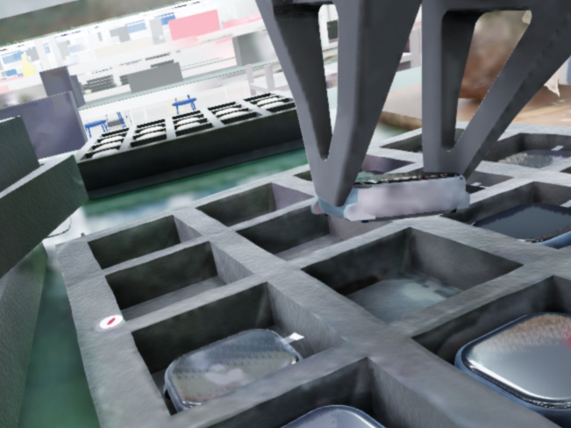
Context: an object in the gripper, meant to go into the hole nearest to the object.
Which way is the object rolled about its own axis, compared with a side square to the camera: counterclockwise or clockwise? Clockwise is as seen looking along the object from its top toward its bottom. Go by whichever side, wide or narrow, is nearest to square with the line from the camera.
counterclockwise

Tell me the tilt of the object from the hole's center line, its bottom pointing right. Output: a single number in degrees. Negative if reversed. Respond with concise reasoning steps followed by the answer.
Bottom at (387, 216)
10 mm back along its center line: (388, 188)
If it were straight, that would be at (385, 189)
The difference has a component of 2.6 px right
At about 2.97 px/mm, that's 2.6 / 2.97 = 0.9 mm
Its top leans asin(0.9 / 10) = 5° that way, so its bottom points left
So: -5

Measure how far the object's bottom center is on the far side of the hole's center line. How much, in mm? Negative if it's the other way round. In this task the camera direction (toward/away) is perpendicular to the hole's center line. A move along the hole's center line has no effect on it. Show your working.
Bottom at (387, 216), hole at (401, 267)
Gap along the axis ≈ 22.4 mm
Pushed straight in, it lands at (391, 271)
Its miss has a component of 3.2 px closer to the camera
Scale that way ≈ 1.14 px/mm
Offset = 3.2 / 1.14 = 2.8 mm
So: -2.8

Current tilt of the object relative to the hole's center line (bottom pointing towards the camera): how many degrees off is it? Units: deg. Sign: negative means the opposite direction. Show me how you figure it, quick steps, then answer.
If it were straight, the object would be seen about 70° from end-on
It's seen about 83° from end-on
Its top leans 83 - 70 = 13° farther from the camera, so its bottom points closer to the camera
So: +13

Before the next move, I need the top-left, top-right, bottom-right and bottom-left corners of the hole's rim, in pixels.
(297, 269), (410, 226), (527, 265), (387, 325)

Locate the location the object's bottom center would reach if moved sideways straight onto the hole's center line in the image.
(397, 212)
